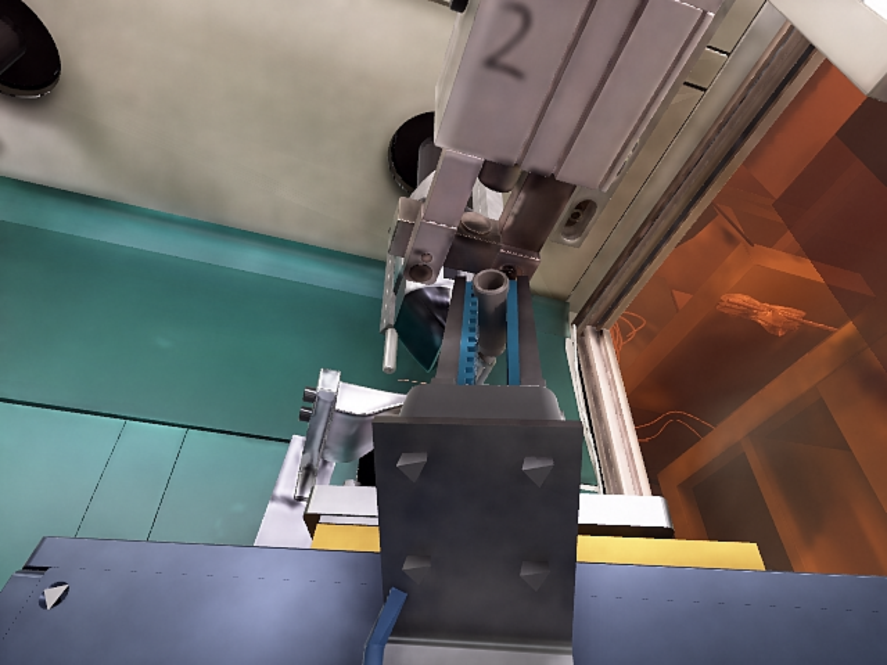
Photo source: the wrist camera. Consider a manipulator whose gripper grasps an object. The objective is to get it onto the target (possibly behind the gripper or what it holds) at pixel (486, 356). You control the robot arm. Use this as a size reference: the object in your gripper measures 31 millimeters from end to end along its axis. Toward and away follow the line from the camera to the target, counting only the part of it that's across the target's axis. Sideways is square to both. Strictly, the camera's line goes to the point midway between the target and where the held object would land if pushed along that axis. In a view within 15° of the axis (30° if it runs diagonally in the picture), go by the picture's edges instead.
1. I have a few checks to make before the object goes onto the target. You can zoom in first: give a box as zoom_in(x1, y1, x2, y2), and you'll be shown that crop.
zoom_in(420, 280, 560, 420)
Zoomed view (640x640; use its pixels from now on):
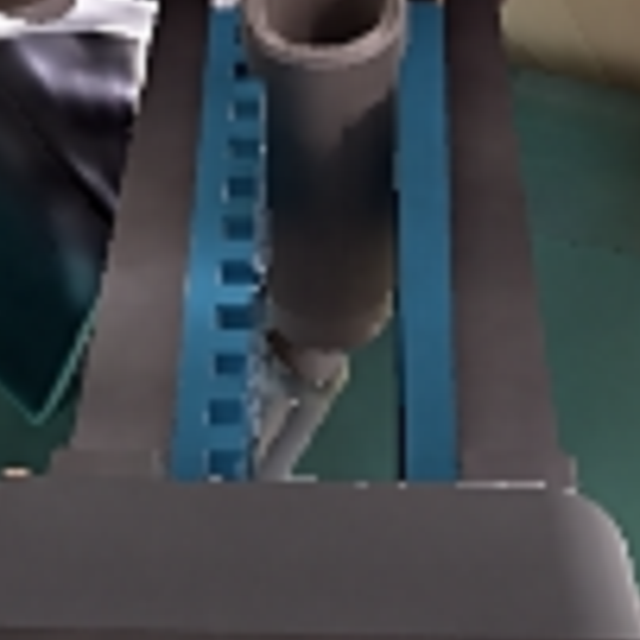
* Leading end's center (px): (329, 304)
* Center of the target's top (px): (306, 349)
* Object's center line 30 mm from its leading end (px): (322, 9)
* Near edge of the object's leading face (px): (306, 350)
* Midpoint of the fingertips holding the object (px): (327, 88)
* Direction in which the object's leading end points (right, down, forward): [0.08, 0.67, 0.74]
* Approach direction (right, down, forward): [-0.29, 0.63, 0.72]
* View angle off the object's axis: 40°
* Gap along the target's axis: 4.6 mm
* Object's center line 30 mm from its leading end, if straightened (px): (489, 27)
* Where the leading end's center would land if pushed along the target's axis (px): (308, 342)
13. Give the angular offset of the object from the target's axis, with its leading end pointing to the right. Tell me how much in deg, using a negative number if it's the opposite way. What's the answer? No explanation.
20
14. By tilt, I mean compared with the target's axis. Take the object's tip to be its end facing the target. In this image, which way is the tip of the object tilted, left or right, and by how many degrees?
Right, 20 degrees
